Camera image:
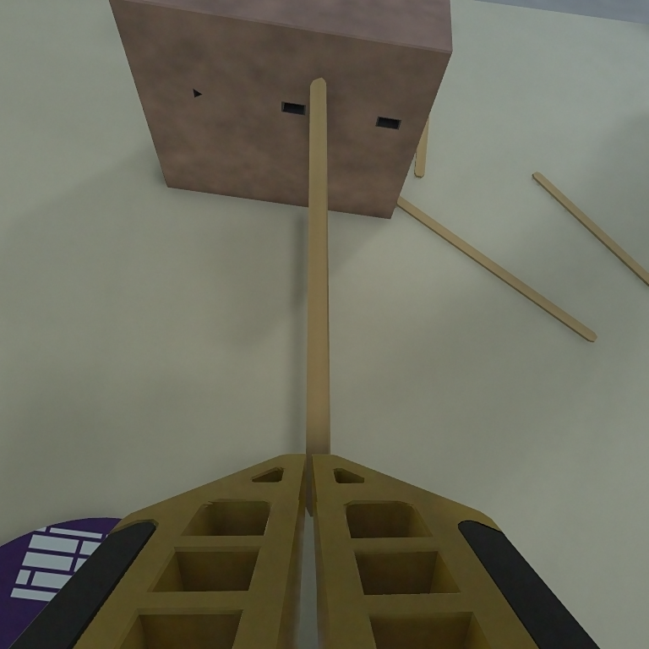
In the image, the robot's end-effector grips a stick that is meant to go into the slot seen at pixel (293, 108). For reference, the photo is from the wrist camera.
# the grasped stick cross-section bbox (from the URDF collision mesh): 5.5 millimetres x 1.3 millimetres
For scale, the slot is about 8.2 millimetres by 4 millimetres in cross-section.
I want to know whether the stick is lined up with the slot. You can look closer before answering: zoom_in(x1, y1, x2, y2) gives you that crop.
zoom_in(210, 0, 420, 210)
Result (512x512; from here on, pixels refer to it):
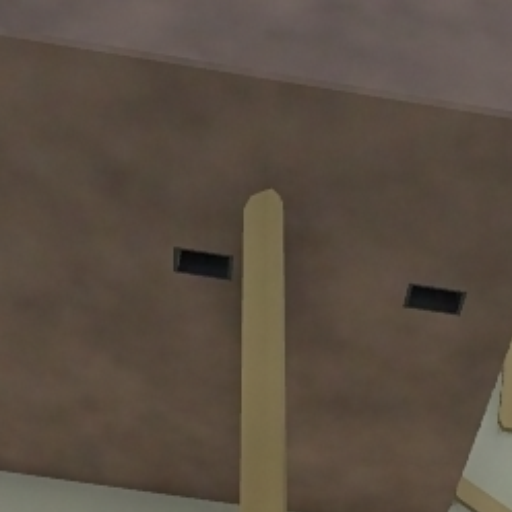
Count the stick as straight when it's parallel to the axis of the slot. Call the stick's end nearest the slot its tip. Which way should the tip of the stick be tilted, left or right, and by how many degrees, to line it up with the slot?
Right, 6 degrees
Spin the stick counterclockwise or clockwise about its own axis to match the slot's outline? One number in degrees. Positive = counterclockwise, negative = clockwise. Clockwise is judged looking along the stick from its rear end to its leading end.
-27
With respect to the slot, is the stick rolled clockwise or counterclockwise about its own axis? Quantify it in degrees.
counterclockwise, 27°
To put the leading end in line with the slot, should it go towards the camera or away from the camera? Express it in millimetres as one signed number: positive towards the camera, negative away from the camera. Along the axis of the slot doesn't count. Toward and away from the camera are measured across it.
-20
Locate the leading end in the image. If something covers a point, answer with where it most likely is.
(263, 195)
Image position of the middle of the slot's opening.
(203, 264)
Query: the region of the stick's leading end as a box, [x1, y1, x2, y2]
[246, 186, 280, 205]
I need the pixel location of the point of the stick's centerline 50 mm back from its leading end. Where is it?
(263, 468)
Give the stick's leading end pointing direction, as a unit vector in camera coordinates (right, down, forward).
[-0.01, -0.91, 0.42]
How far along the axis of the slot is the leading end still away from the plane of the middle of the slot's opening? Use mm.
9 mm
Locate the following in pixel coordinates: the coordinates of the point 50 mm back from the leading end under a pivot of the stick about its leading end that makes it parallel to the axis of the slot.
(222, 462)
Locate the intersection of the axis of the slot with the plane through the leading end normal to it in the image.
(196, 300)
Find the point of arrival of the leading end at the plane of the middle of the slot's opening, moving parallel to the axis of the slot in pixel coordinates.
(269, 158)
